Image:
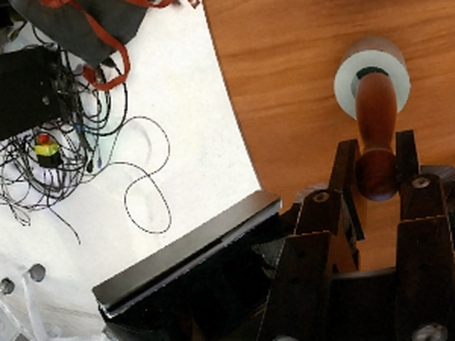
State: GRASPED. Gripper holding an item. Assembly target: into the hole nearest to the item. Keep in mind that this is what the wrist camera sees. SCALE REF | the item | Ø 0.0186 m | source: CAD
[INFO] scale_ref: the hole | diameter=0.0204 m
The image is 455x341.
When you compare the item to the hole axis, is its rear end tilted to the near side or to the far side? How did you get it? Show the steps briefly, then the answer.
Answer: Leading end at (375, 88)
50 mm back along its center line: (377, 152)
If it were straight, that would be at (374, 126)
The difference has a component of 26.9 px to the far side
At about 2.49 px/mm, that's 26.9 / 2.49 = 10.8 mm
Its rear end leans asin(10.8 / 50) = 12° that way, so its leading end points to the near side
Answer: far side

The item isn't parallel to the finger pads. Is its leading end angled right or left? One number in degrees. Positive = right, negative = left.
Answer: -1

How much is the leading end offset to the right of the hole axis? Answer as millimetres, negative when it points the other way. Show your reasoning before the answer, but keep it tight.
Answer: Leading end at (375, 88), hole at (372, 87)
Gap along the axis ≈ 2.7 mm
Pushed straight in, it lands at (375, 87)
Its miss has a component of 3.6 px right
Scale that way ≈ 2.09 px/mm
Offset = 3.6 / 2.09 = 1.7 mm
Answer: 1.7

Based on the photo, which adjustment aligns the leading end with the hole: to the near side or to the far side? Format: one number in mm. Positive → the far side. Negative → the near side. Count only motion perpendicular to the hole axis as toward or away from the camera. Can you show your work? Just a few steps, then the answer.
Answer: Leading end at (375, 88), hole at (372, 87)
Gap along the axis ≈ 2.7 mm
Pushed straight in, it lands at (375, 87)
Its miss has a component of 0.3 px to the near side
Scale that way ≈ 2.0 px/mm
Offset = 0.3 / 2.0 = 0.2 mm
Answer: 0.2
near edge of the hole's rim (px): (372, 66)
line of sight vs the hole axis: 16°
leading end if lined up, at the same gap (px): (371, 88)
